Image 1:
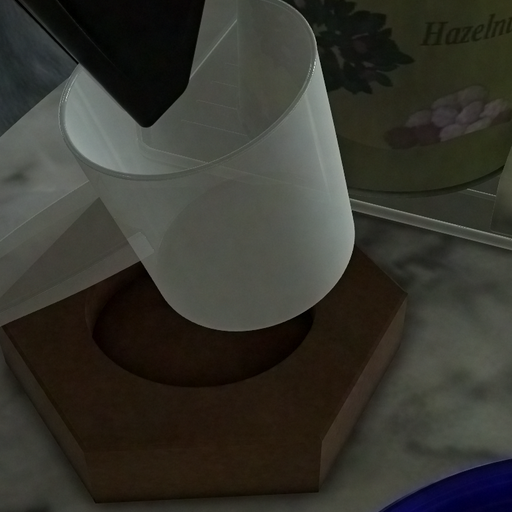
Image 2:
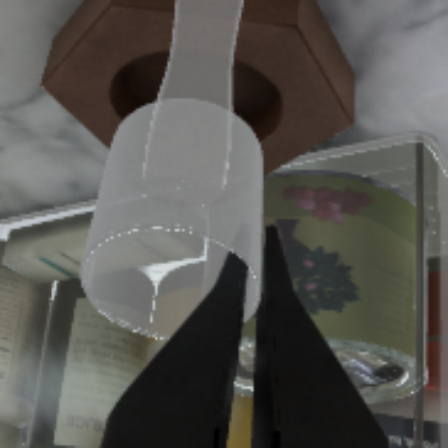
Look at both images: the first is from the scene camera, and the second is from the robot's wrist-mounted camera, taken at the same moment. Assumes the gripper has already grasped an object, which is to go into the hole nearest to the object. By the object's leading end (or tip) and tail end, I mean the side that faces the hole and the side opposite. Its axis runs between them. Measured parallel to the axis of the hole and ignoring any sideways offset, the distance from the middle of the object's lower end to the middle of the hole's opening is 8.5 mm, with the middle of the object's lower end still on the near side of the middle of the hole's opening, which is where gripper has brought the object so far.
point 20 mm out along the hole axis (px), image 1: [196, 228]

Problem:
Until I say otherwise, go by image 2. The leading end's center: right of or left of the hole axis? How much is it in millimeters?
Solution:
0 mm
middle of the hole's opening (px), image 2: [196, 104]
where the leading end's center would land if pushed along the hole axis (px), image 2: [190, 129]

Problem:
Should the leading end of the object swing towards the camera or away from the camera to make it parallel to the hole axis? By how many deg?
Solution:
15.6° towards

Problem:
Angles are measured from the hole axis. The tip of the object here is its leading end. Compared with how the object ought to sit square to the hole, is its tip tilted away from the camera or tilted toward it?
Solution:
Away from the camera
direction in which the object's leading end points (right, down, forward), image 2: [0.03, -0.76, 0.64]
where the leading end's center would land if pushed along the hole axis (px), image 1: [255, 278]
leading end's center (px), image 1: [254, 250]

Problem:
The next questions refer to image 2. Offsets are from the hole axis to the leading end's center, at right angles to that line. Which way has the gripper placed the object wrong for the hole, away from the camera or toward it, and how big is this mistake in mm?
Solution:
Away from the camera, 13 mm.
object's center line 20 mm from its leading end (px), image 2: [179, 205]
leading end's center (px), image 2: [187, 153]
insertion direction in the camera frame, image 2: [0.08, -0.90, 0.42]
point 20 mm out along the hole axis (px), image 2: [186, 166]
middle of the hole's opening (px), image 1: [201, 299]
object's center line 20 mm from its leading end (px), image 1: [230, 187]

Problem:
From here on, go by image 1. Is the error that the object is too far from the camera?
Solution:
Yes

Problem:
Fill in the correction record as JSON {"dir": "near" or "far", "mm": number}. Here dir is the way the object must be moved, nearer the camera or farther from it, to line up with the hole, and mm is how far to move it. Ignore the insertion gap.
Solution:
{"dir": "near", "mm": 6}
